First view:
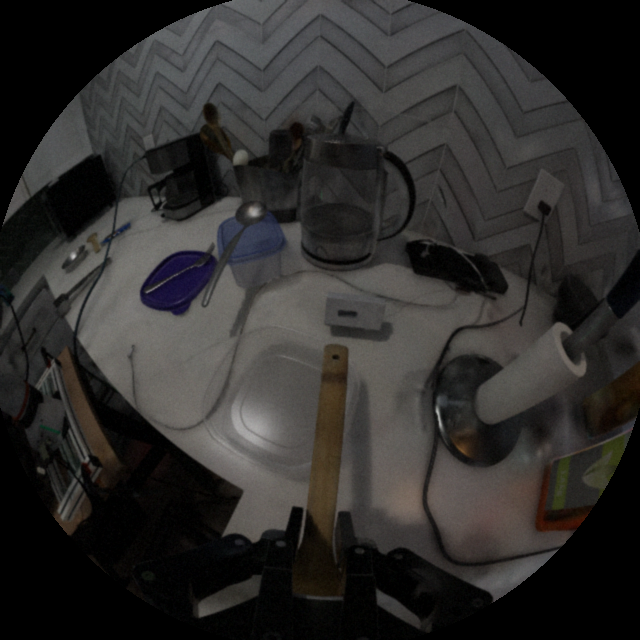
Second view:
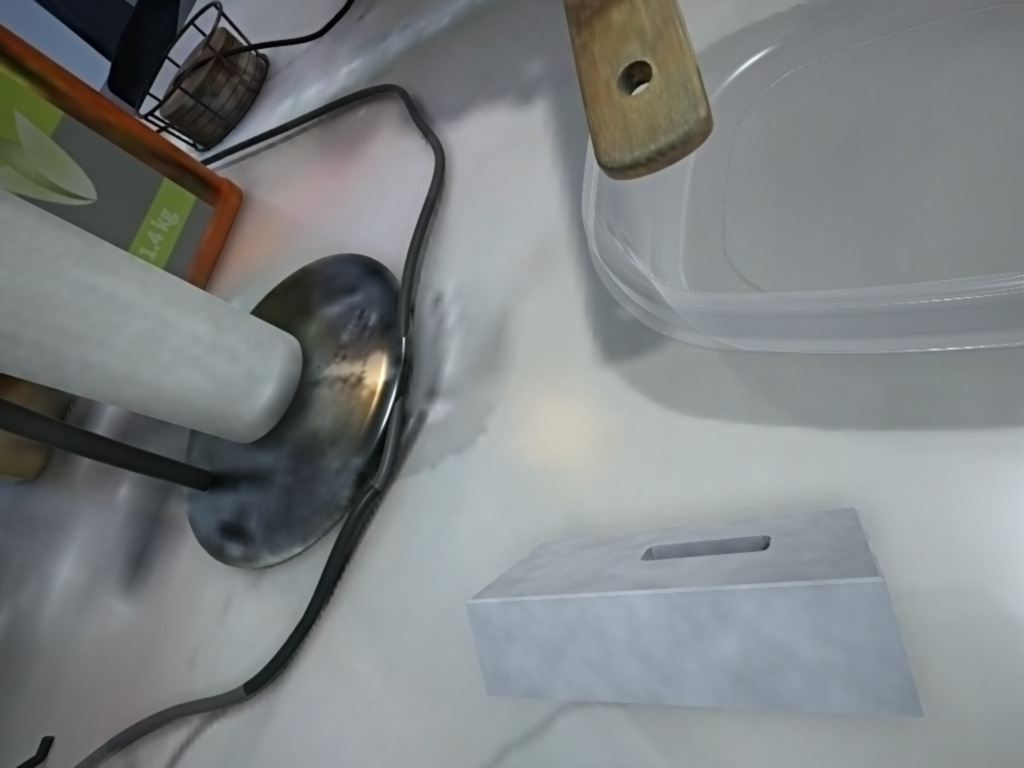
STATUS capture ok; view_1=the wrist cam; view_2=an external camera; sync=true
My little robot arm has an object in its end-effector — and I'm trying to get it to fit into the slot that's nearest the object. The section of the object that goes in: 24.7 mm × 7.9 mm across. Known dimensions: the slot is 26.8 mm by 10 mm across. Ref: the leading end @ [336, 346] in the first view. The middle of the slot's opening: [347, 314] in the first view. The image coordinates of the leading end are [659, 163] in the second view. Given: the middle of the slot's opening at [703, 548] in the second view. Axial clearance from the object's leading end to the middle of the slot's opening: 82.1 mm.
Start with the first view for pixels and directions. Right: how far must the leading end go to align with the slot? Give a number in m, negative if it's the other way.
0.0119
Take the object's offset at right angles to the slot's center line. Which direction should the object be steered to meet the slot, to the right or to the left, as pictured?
It should be steered to the right.
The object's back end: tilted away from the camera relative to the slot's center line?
Yes
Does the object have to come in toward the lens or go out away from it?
out
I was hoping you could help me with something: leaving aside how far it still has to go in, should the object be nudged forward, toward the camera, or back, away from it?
back
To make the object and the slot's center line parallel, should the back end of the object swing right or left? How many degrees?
0°
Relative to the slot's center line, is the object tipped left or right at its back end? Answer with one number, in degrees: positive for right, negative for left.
0
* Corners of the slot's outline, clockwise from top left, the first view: [338, 309], [357, 312], [356, 318], [337, 316]
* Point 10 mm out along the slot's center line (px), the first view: [347, 317]
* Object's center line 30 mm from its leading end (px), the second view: [630, 50]
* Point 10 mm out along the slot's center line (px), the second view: [691, 502]
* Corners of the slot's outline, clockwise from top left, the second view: [649, 546], [771, 534], [768, 550], [638, 561]
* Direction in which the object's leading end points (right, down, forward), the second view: [0.15, 0.96, -0.25]
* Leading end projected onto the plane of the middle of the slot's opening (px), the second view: [762, 545]
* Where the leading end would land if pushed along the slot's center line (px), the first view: [339, 312]
